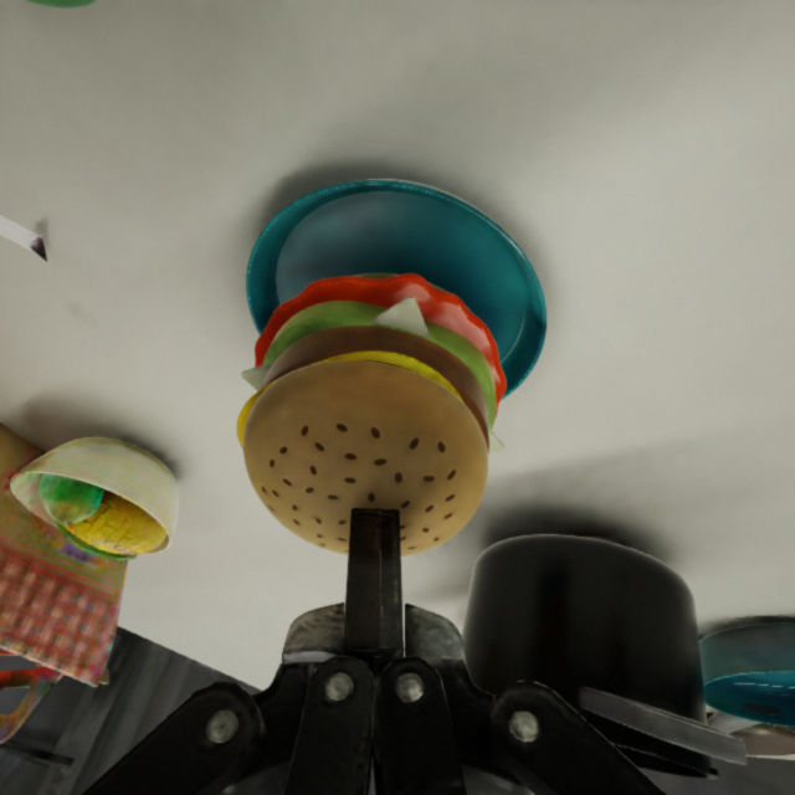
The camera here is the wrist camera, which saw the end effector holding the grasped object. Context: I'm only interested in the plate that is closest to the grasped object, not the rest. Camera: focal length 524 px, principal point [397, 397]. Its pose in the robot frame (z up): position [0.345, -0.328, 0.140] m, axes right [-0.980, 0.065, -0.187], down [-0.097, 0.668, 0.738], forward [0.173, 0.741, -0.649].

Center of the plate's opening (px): [390, 327]
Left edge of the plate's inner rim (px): [248, 284]
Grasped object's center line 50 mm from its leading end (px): [365, 477]
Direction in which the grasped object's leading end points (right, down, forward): [0.10, -0.64, 0.76]
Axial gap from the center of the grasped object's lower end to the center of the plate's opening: 7.4 mm
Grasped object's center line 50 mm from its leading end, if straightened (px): [350, 491]
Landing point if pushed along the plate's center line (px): [391, 349]

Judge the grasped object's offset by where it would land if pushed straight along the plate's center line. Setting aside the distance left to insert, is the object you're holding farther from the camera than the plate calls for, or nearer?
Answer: Farther

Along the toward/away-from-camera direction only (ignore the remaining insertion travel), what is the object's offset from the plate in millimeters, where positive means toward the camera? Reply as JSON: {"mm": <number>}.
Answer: {"mm": -10.0}

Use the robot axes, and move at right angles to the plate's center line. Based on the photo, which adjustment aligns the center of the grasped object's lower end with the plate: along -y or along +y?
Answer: -y

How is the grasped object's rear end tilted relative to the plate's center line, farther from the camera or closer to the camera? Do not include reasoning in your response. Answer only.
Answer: Closer

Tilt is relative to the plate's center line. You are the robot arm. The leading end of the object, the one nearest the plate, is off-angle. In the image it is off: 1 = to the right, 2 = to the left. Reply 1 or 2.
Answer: 2

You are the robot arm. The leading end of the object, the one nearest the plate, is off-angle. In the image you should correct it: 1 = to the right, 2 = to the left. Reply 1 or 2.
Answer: 1

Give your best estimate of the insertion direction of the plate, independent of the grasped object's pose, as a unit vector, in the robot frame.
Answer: [0.00, 0.00, -1.00]

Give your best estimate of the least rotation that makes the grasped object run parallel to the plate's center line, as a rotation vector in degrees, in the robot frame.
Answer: [-8, 6, 0]
